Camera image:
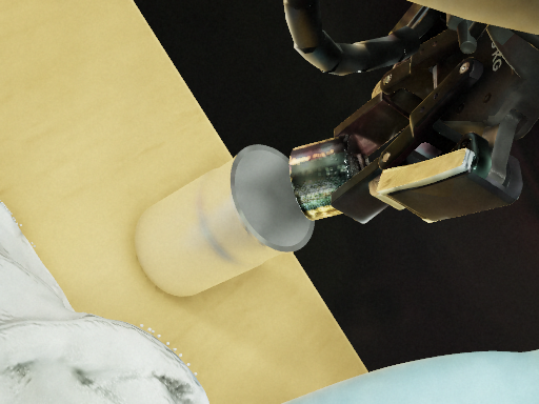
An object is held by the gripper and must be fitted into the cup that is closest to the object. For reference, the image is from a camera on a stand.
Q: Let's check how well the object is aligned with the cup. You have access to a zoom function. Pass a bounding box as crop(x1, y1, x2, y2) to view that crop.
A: crop(170, 110, 410, 350)
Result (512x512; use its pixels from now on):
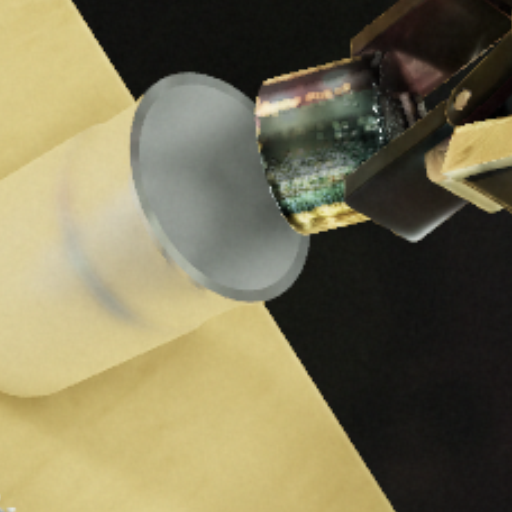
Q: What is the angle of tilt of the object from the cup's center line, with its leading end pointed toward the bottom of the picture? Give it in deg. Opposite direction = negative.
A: -12
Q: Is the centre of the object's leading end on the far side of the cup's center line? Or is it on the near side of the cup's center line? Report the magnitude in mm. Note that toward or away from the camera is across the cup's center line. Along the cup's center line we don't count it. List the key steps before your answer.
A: Leading end at (285, 157), cup at (220, 186)
Gap along the axis ≈ 15.6 mm
Pushed straight in, it lands at (240, 181)
Its miss has a component of 20.1 px to the far side
Scale that way ≈ 2.73 px/mm
Offset = 20.1 / 2.73 = 7.4 mm
=> Far side, 7.4 mm
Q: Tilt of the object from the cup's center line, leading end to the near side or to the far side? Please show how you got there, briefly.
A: If it were straight, the object would be seen about 51° from end-on
It's seen about 70° from end-on
Its rear end leans 70 - 51 = 19° to the far side, so its leading end points to the near side
=> Near side
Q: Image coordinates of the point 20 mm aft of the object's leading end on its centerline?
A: (365, 136)
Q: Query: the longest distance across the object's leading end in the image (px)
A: 160 px
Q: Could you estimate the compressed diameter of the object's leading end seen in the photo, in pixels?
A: 53 px
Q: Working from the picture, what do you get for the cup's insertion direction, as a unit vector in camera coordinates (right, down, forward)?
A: [-0.67, 0.35, 0.65]
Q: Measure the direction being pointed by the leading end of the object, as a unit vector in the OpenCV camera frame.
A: [-0.90, 0.23, 0.36]
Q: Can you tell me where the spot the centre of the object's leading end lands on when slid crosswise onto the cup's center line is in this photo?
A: (266, 162)
